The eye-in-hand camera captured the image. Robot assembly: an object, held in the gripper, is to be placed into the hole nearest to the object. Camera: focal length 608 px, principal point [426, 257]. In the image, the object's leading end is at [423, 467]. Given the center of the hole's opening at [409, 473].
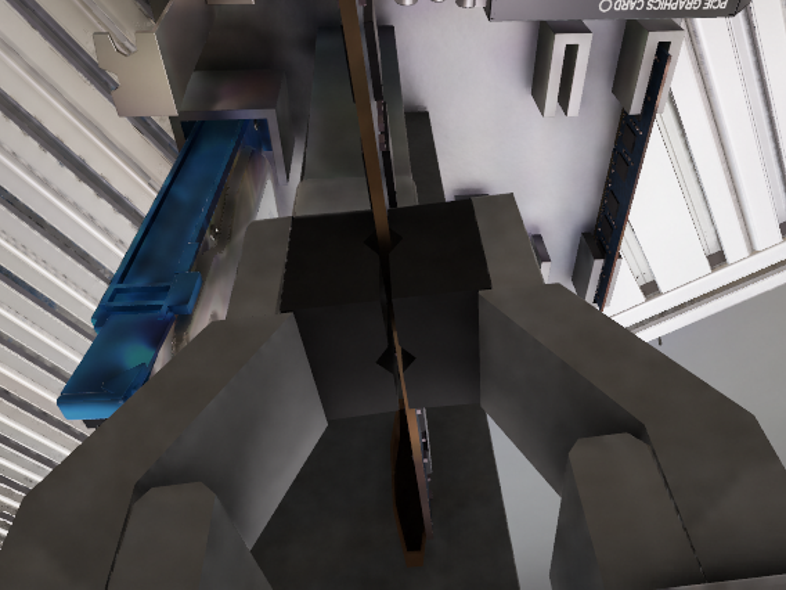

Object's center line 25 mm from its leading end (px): [413, 397]
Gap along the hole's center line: 4.3 mm
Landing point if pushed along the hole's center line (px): [423, 478]
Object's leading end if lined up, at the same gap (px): [409, 461]
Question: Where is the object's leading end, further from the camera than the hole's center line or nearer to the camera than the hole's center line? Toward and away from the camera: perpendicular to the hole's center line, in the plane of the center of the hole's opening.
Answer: Nearer
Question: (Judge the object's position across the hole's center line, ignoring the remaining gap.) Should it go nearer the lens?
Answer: No
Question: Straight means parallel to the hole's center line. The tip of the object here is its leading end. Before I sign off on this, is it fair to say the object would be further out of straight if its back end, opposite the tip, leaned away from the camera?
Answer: No
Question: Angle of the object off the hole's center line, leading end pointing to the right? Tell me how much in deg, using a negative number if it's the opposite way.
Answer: +5
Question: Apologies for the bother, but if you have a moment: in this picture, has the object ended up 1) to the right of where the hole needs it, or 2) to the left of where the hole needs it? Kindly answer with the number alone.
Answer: 1
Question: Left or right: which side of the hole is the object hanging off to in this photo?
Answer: right
